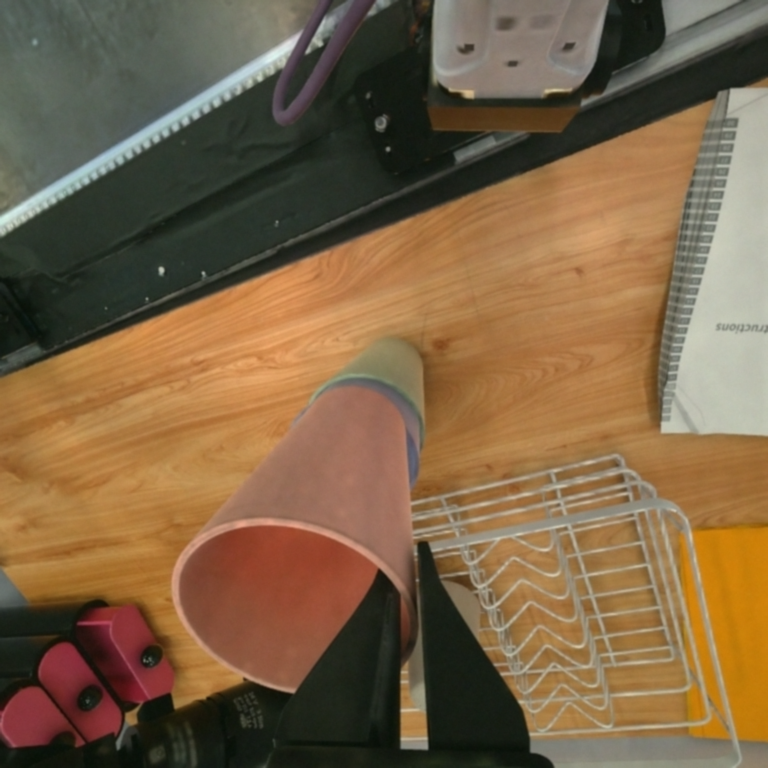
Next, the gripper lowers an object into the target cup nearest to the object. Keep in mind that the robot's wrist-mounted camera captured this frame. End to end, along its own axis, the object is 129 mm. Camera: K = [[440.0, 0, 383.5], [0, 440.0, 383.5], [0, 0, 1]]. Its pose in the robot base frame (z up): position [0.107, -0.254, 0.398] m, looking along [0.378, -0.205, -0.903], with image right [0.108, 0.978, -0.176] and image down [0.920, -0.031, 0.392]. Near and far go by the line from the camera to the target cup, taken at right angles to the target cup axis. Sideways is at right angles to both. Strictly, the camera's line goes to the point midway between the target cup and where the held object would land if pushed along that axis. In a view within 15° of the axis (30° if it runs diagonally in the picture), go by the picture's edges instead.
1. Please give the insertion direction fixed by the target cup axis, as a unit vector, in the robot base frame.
[0.00, 0.00, -1.00]
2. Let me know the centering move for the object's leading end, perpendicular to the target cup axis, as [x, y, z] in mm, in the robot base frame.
[23.3, -7.2, 0.0]
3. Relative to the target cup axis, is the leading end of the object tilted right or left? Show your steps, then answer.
Leading end at [355, 429]
50 mm back along its center line: [339, 479]
If it were straight, that would be at [333, 477]
The difference has a component of 6.8 px right
At about 1.96 px/mm, that's 6.8 / 1.96 = 3.5 mm
Its rear end leans asin(3.5 / 50) = 4° that way, so its leading end points left
So: Left
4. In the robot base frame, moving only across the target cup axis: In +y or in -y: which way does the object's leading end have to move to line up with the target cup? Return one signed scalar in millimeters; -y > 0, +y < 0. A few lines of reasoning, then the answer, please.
Move right ≈ 5.0 mm, along [0.49, 0.87, 0.00]
Move away from the camera ≈ 23.9 mm, along [0.87, -0.49, 0.00]
y: 5.0 × 0.87 + 23.9 × -0.49 = -7.4 mm
So: 7.4
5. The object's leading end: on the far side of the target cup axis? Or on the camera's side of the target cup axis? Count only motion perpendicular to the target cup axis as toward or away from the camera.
Camera's side
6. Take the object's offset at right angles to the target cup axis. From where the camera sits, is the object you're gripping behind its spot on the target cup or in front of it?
In front
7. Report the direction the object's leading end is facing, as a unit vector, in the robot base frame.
[-0.03, -0.06, -1.00]
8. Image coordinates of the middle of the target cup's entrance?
[350, 459]
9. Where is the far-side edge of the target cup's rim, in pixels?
[329, 504]
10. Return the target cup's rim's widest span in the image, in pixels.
128
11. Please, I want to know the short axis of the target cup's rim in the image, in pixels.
105
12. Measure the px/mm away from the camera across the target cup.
1.3
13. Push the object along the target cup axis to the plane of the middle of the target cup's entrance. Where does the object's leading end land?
[357, 427]
